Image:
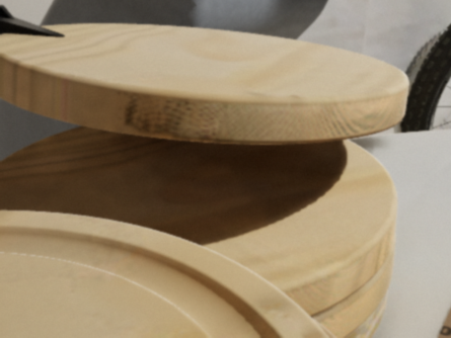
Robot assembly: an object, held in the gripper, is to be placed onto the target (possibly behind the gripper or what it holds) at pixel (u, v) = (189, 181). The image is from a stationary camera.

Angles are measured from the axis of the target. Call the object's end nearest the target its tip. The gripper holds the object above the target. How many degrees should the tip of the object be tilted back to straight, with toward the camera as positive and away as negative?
-7.1°
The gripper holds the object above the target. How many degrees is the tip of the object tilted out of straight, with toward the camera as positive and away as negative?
+7.1°
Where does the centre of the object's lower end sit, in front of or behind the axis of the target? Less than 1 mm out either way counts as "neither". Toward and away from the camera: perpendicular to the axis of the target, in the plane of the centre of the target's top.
behind
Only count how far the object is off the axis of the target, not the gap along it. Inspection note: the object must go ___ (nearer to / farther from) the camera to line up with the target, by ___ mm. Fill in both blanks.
Nearer to, 28.2 mm
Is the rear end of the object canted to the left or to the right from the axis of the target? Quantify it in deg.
right, 5.4°
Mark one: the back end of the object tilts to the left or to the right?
right
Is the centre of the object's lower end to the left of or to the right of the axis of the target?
right
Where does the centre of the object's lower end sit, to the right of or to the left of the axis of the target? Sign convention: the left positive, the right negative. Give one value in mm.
-8.8
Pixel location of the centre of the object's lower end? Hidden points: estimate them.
(205, 89)
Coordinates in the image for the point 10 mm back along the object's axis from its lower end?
(207, 70)
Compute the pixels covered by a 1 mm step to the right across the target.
2.1
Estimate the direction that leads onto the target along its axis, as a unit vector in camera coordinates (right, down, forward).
[-0.04, 0.94, 0.33]
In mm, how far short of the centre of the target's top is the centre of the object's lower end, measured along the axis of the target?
38.1 mm
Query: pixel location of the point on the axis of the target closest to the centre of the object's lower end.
(188, 109)
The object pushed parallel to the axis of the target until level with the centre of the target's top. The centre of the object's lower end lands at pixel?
(206, 157)
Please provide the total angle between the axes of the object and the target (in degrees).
9.0°
